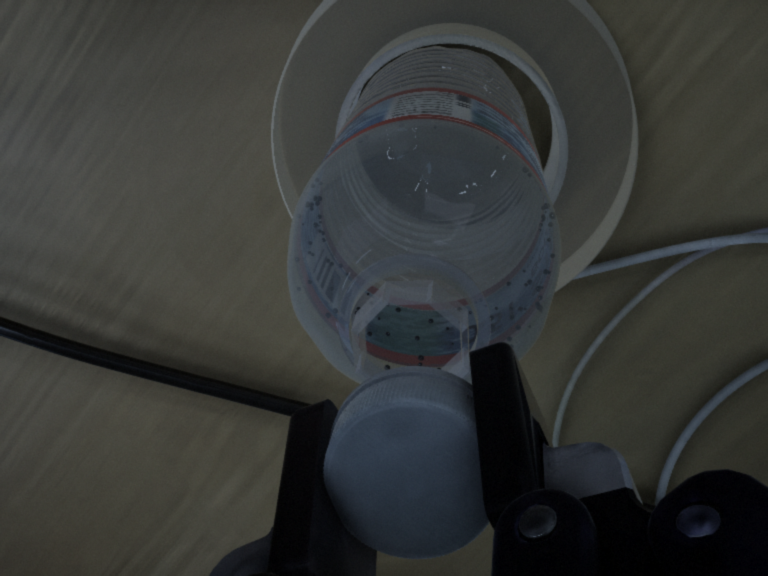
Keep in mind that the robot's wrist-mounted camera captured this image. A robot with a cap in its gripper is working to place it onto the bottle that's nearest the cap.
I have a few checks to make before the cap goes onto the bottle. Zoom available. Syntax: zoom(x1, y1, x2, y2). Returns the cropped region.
zoom(220, 206, 590, 576)
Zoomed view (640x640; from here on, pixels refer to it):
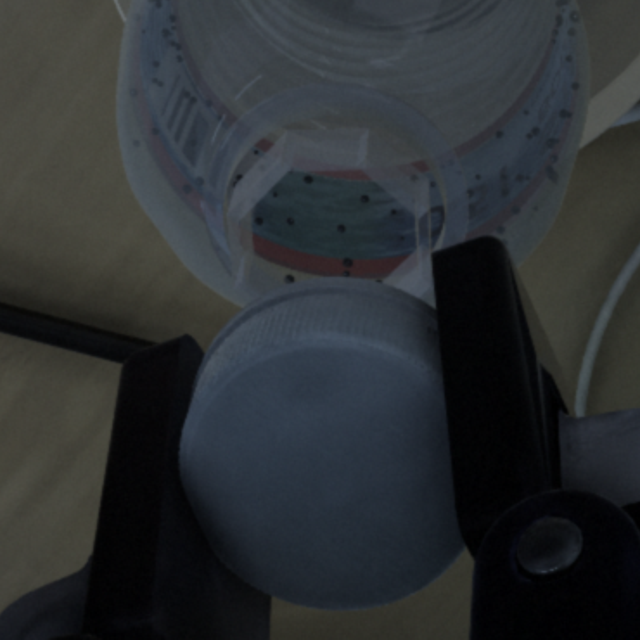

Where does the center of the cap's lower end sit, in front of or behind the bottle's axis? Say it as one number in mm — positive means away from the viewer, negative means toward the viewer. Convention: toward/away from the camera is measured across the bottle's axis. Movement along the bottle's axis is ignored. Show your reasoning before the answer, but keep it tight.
Leading end at (342, 417), bottle at (329, 250)
Gap along the axis ≈ 25.7 mm
Pushed straight on, it lands at (355, 289)
Its miss has a component of 35.2 px away from the viewer
Scale that way ≈ 8.15 px/mm
Offset = 35.2 / 8.15 = 4.3 mm
So: 4.3

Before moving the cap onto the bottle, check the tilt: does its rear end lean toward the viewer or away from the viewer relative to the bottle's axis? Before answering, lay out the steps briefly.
If it were straight, the cap would be seen about 33° from end-on
It's seen about 27° from end-on
Its rear end leans 33 - 27 = 6° toward the viewer, so its leading end points away from the viewer
So: toward

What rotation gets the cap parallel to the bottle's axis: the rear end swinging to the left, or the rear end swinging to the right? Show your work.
Leading end at (342, 417)
10 mm back along its center line: (332, 467)
If it were straight, that would be at (336, 478)
The difference has a component of 5.8 px to the left
At about 11.3 px/mm, that's 5.8 / 11.3 = 0.5 mm
Its rear end leans asin(0.5 / 10) = 3° that way, so its leading end points to the right
So: right

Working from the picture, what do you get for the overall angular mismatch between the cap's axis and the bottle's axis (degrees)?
7°
